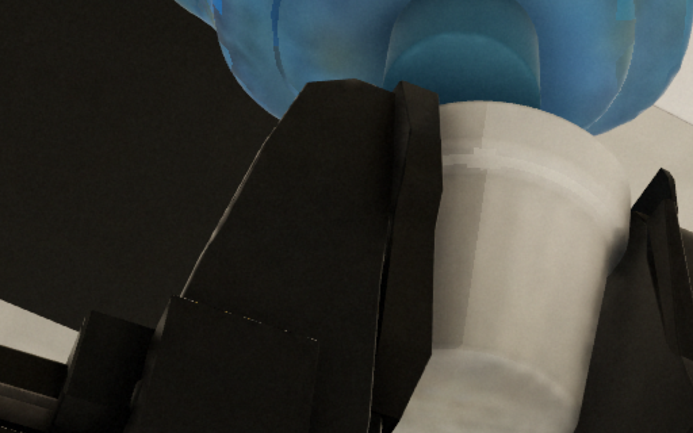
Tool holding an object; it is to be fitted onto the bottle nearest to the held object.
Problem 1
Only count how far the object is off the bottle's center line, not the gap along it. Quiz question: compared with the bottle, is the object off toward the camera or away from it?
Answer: Away from it
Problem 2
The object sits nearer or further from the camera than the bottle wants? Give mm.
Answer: Further, 4.4 mm.
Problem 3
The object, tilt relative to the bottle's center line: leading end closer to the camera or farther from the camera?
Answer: Closer
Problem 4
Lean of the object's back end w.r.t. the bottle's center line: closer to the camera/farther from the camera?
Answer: Farther
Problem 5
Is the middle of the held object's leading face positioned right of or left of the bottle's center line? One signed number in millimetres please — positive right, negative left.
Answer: 3.7
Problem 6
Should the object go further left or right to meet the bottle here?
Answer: left
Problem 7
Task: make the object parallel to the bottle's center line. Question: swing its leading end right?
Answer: No
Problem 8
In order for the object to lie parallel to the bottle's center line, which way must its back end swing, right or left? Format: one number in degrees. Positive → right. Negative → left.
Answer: 6.0
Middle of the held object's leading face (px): (497, 187)
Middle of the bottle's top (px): (460, 106)
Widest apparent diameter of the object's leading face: 268 px
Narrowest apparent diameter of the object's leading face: 165 px
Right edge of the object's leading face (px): (631, 201)
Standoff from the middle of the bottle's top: 7.7 mm
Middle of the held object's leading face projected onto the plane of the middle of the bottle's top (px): (497, 146)
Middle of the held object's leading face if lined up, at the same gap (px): (458, 145)
